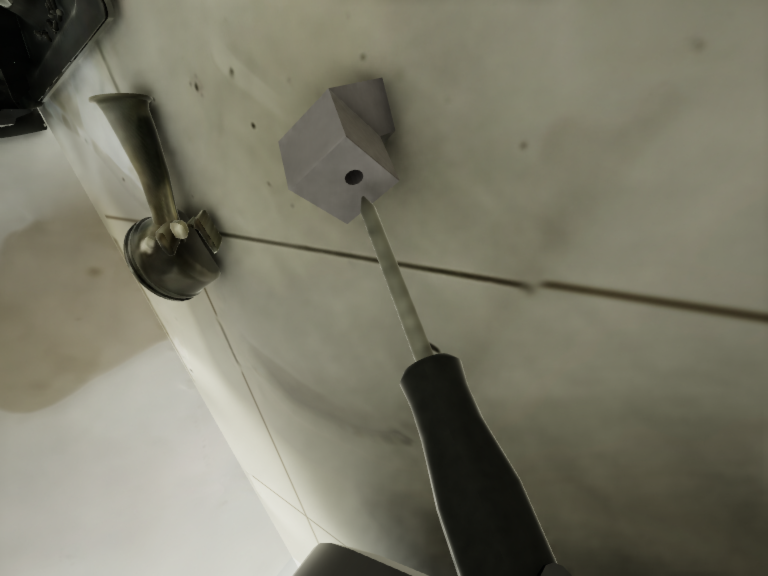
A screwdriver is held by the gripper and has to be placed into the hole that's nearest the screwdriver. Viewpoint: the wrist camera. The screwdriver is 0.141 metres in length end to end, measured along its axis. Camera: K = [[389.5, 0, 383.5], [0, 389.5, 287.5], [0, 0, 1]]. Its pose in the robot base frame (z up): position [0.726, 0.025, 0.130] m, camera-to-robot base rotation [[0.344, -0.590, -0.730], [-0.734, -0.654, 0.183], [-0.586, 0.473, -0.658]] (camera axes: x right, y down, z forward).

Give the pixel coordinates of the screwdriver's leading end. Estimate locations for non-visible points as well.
[363, 197]
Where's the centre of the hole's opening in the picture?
[354, 177]
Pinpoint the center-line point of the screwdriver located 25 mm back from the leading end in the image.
[385, 255]
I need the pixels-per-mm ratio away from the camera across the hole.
2.3
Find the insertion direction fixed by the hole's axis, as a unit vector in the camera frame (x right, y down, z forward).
[-0.27, -0.81, 0.52]
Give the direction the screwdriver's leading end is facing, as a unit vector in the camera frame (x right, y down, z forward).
[-0.29, -0.81, 0.52]
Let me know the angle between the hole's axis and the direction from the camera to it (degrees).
42
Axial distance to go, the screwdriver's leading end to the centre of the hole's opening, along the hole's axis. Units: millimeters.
7 mm
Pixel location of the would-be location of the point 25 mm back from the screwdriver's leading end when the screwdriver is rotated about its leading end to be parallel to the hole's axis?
[383, 255]
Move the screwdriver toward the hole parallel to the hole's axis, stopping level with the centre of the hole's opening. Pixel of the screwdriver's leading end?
[358, 183]
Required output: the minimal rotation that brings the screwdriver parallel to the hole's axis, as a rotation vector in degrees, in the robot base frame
[-1, 0, 0]
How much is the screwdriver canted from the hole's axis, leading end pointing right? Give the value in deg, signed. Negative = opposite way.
-1
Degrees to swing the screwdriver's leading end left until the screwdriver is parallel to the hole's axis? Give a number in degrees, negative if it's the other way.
-1
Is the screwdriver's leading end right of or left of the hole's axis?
Right
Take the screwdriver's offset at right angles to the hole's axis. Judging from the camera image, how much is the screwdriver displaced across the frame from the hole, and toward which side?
1 mm toward the right
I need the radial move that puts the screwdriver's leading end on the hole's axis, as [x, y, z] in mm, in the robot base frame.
[2.4, 1.3, 1.9]
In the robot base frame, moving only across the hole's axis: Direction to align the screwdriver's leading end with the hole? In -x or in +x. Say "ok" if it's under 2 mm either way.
+x
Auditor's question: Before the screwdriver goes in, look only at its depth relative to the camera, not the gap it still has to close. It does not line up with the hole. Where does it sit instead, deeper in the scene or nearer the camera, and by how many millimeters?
Deeper in the scene, 3 mm
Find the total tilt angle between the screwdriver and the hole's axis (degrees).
1
